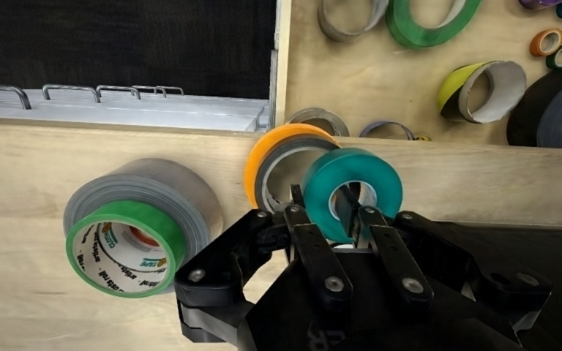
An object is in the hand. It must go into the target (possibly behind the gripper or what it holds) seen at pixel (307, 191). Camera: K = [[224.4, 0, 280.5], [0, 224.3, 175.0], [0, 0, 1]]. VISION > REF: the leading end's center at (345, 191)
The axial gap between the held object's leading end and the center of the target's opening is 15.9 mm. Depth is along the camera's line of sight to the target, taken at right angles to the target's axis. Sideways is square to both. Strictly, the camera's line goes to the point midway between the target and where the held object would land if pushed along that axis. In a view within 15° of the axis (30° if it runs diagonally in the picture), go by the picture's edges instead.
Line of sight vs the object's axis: 30 deg
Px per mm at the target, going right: 1.1
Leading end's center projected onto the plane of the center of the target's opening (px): (340, 183)
